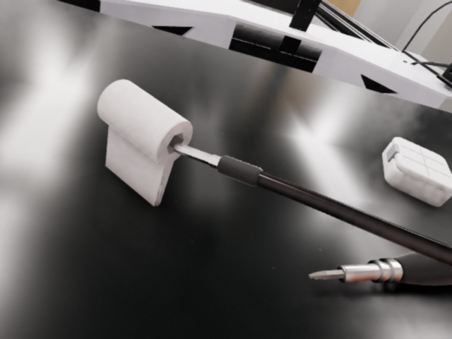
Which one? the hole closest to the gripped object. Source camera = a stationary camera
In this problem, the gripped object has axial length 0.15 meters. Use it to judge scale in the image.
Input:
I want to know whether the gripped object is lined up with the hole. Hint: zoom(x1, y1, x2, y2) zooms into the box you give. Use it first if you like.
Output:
zoom(140, 60, 280, 200)
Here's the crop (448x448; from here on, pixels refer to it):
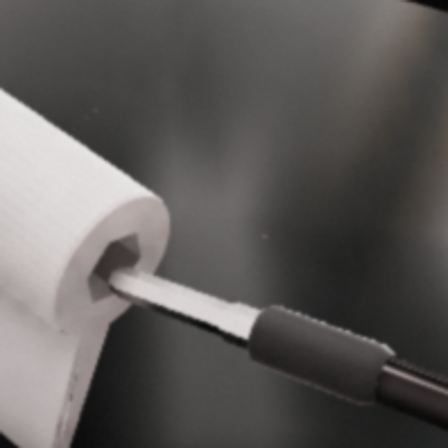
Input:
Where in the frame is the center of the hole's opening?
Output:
[114, 268]
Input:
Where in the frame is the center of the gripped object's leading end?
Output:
[114, 279]
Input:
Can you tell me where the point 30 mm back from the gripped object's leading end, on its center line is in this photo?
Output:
[335, 362]
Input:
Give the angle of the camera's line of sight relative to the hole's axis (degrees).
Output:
62 degrees
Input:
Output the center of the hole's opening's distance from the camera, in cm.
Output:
12.8 cm
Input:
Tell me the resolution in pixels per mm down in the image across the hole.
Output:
8.0
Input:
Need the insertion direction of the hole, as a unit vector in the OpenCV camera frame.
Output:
[-0.77, -0.55, 0.31]
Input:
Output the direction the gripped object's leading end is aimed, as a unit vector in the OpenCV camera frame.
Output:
[-0.87, -0.33, 0.36]
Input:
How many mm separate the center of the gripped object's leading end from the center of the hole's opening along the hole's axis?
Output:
2 mm
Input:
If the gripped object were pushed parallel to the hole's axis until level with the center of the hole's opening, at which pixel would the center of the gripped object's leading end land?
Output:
[101, 269]
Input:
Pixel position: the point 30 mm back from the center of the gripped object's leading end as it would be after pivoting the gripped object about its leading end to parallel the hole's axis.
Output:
[308, 420]
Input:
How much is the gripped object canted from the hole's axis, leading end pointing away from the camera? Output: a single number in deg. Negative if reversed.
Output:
+4
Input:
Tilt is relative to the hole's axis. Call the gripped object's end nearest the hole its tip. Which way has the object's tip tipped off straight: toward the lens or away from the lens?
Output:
Away from the lens, by 4°.
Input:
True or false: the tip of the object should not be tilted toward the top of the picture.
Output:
False
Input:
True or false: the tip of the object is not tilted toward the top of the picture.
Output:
True
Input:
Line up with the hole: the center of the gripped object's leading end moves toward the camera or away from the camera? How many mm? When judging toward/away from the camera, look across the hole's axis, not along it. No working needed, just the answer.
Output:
Away, 3 mm
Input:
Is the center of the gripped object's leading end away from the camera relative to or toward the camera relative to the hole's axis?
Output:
Toward
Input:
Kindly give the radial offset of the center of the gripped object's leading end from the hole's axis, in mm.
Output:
3 mm
